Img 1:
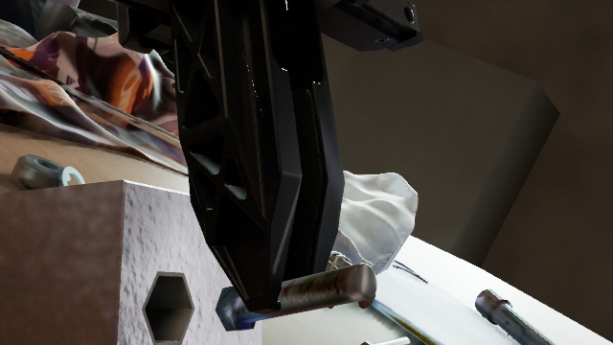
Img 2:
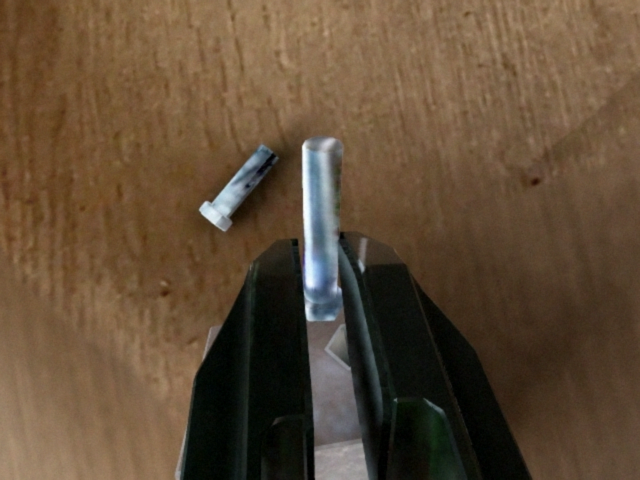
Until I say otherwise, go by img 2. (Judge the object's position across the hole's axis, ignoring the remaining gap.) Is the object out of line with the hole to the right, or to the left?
left

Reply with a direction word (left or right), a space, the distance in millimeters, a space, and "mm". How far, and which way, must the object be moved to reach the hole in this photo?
right 8.3 mm

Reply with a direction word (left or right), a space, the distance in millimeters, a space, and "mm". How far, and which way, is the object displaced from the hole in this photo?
left 8.3 mm

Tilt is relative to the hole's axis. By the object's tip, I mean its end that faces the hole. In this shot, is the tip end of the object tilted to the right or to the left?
It's tilted to the left.

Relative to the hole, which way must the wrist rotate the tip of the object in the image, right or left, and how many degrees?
Right, 11 degrees

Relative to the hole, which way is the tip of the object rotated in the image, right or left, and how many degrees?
Left, 11 degrees

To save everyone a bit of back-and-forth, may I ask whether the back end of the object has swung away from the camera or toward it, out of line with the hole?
Toward

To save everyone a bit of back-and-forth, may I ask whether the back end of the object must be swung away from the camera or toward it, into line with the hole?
Away

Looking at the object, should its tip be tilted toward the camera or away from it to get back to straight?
toward
